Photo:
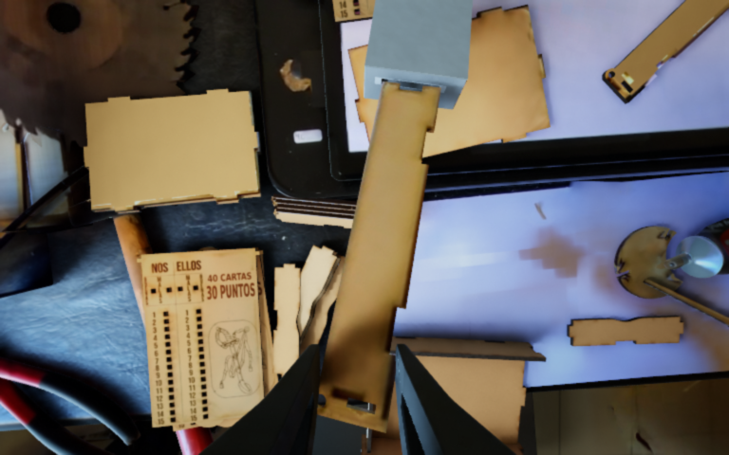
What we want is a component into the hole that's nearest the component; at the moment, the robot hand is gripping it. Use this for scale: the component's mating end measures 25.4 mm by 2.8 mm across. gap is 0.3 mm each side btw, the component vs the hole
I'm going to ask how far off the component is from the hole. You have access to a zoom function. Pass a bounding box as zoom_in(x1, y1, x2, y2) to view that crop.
zoom_in(260, 0, 580, 320)
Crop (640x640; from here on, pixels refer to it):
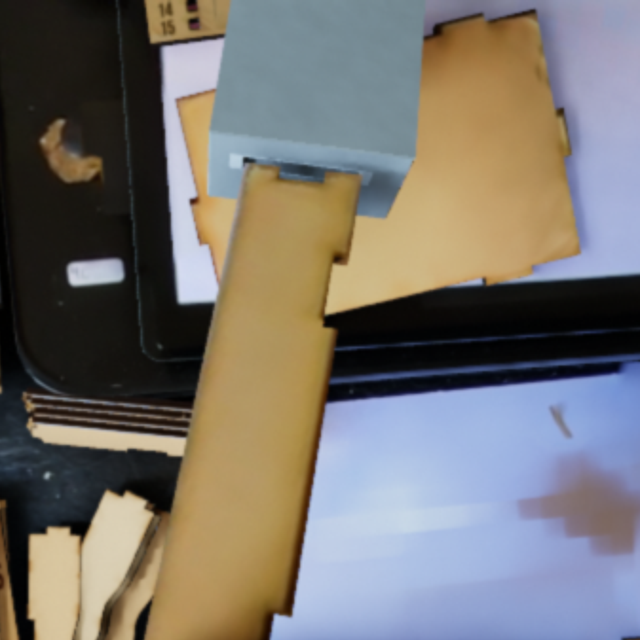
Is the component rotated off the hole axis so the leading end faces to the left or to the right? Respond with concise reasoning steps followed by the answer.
Leading end at (302, 173)
50 mm back along its center line: (262, 386)
If it were straight, that would be at (277, 386)
The difference has a component of 14.9 px to the left
At about 5.08 px/mm, that's 14.9 / 5.08 = 2.9 mm
Its tail end leans asin(2.9 / 50) = 3° that way, so its leading end points to the right
Answer: Right
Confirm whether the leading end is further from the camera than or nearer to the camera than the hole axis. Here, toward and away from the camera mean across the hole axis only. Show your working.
Leading end at (302, 173), hole at (299, 169)
Gap along the axis ≈ 3.8 mm
Pushed straight in, it lands at (304, 158)
Its miss has a component of 11.4 px nearer to the camera
Scale that way ≈ 3.33 px/mm
Offset = 11.4 / 3.33 = 3.4 mm
Answer: Nearer
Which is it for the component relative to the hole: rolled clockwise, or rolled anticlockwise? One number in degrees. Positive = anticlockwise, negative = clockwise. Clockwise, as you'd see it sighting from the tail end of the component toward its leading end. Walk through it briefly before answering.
Across its leading end, its midline runs from (245, 167) to (361, 179)
Matched to the hole, that would run from (245, 162) to (360, 183)
So it's rolled about 6° anticlockwise
Answer: 6
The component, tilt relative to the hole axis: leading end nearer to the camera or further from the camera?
Nearer
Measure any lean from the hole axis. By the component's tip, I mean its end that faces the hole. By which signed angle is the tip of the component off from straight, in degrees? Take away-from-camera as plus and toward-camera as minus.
-2°
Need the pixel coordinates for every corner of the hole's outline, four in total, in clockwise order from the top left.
(243, 156), (359, 171), (355, 182), (241, 167)
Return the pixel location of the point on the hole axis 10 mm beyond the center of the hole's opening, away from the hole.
(295, 207)
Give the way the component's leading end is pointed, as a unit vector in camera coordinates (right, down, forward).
[0.19, -0.96, 0.22]
